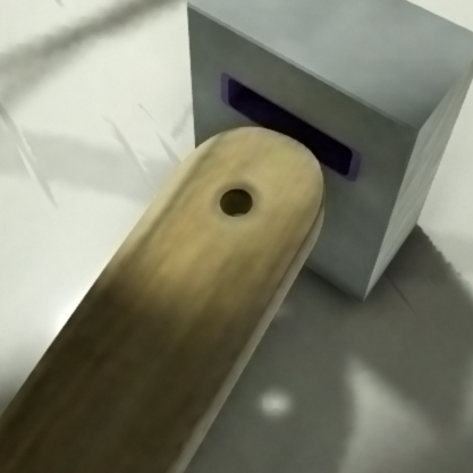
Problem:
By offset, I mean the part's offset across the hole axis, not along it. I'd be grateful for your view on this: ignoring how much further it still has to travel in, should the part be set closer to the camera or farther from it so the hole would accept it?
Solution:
closer
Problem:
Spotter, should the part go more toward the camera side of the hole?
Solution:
Yes
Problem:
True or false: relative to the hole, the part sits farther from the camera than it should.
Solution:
True
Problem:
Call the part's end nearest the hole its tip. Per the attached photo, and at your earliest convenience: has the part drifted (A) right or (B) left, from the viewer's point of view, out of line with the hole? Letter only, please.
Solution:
A
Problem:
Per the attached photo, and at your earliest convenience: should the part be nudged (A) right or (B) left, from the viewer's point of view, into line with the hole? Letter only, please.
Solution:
B
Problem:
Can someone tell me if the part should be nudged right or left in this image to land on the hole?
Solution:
It should be nudged left.
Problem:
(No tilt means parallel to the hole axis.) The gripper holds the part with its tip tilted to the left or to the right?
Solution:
The tip is tilted to the left.
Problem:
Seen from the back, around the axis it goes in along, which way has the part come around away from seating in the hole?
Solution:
Counterclockwise
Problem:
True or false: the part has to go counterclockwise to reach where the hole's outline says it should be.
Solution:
False.
